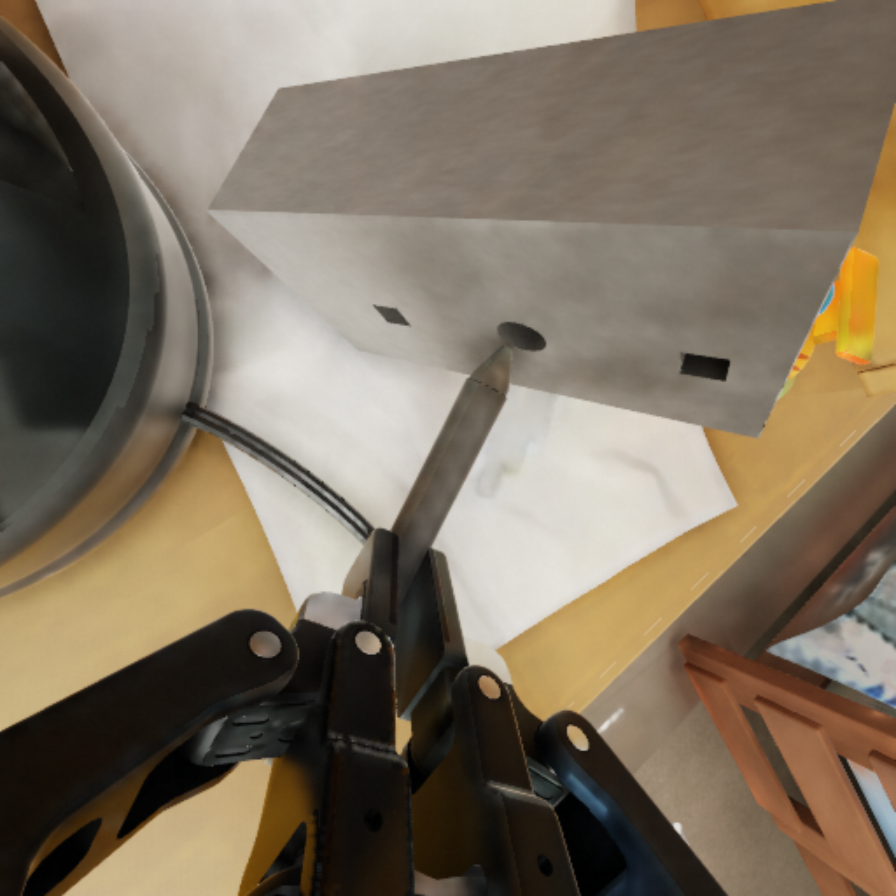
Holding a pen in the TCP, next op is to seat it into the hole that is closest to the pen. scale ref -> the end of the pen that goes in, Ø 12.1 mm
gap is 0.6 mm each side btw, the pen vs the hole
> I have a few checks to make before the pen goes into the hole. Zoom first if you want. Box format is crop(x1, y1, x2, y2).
crop(400, 290, 600, 490)
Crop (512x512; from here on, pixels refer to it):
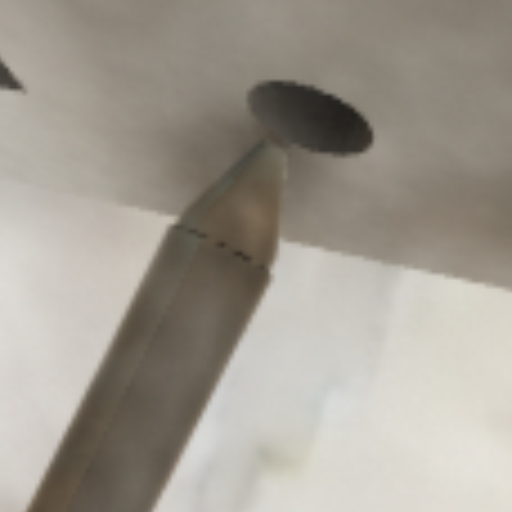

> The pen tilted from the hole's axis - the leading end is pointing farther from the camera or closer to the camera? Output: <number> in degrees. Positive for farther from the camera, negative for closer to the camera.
-14

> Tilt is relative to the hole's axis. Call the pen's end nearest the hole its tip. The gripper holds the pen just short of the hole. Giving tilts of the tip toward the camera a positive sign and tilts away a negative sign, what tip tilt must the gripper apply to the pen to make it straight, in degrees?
-14°

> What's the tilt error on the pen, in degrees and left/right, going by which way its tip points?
4° right

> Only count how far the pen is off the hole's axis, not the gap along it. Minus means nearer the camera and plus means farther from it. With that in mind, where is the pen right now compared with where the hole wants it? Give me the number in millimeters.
+5 mm

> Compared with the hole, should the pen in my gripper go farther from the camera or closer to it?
It should go closer to the camera.

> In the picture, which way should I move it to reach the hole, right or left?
right

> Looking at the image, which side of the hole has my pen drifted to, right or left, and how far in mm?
Left, 2 mm
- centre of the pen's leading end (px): (275, 143)
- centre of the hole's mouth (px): (309, 119)
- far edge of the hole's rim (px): (297, 145)
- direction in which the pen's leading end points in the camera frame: [0.45, -0.89, -0.07]
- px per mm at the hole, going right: 10.1
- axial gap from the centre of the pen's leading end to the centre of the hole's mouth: 2 mm
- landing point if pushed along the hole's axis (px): (281, 130)
